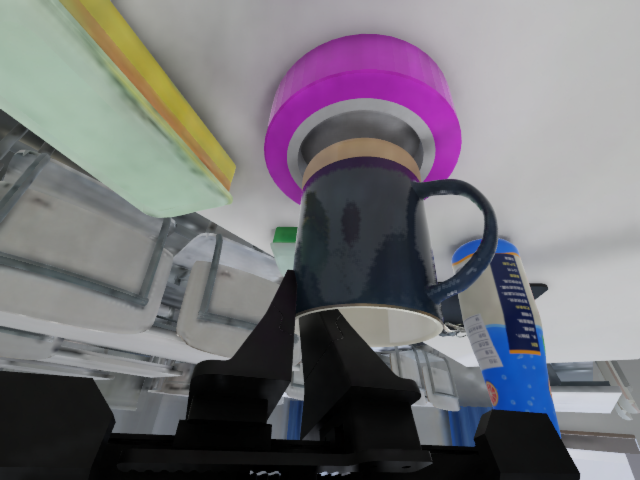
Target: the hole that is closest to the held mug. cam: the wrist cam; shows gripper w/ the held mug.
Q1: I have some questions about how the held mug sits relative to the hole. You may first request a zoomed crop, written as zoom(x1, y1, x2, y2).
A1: zoom(190, 0, 550, 360)
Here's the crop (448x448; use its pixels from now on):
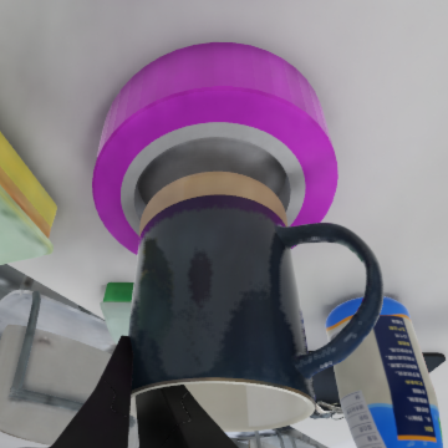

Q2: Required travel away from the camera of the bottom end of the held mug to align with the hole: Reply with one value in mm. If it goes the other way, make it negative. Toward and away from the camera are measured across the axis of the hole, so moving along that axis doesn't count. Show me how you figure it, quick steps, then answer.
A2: Leading end at (211, 223), hole at (210, 205)
Gap along the axis ≈ 5.0 mm
Pushed straight in, it lands at (211, 217)
Its miss has a component of 11.9 px away from the camera
Scale that way ≈ 1.32 px/mm
Offset = 11.9 / 1.32 = 9.0 mm
Answer: -9.0

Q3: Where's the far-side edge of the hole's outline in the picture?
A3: (211, 253)

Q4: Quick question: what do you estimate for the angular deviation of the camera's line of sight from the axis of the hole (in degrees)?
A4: 44

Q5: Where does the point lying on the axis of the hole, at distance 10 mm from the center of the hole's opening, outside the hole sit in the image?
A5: (210, 218)

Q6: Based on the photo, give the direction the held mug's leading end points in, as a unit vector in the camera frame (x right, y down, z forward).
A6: [0.05, -0.86, 0.51]

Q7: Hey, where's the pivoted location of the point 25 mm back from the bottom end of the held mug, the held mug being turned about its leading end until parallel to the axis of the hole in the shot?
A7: (212, 259)
